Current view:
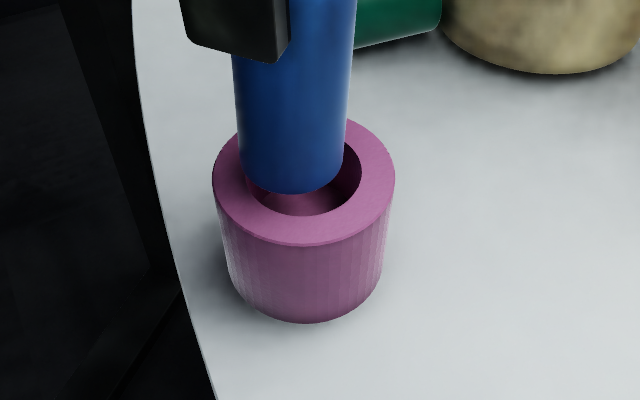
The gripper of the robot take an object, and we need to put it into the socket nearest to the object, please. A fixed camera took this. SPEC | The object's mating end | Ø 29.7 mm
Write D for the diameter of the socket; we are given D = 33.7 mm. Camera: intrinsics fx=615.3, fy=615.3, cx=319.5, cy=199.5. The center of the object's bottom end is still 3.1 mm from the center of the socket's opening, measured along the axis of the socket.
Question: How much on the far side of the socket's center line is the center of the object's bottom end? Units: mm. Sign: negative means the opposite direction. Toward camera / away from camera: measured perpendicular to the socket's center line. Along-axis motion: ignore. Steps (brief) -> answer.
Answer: Leading end at (291, 157), socket at (303, 170)
Gap along the axis ≈ 3.1 mm
Pushed straight in, it lands at (291, 165)
Its miss has a component of 5.7 px to the far side
Scale that way ≈ 2.54 px/mm
Offset = 5.7 / 2.54 = 2.2 mm
=> 2.2
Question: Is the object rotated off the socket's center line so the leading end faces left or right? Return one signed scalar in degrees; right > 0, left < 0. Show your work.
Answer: Leading end at (291, 157)
30 mm back along its center line: (290, 73)
If it were straight, that would be at (287, 73)
The difference has a component of 3.1 px right
At about 4.04 px/mm, that's 3.1 / 4.04 = 0.8 mm
Its back end leans asin(0.8 / 30) = 2° that way, so its leading end points left
=> -2
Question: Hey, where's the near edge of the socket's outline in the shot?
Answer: (305, 216)
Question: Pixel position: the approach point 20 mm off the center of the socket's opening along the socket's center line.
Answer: (302, 118)
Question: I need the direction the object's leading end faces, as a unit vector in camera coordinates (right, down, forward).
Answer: [-0.03, 0.65, 0.76]
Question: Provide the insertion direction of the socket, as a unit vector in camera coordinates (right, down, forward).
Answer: [-0.01, 0.64, 0.77]
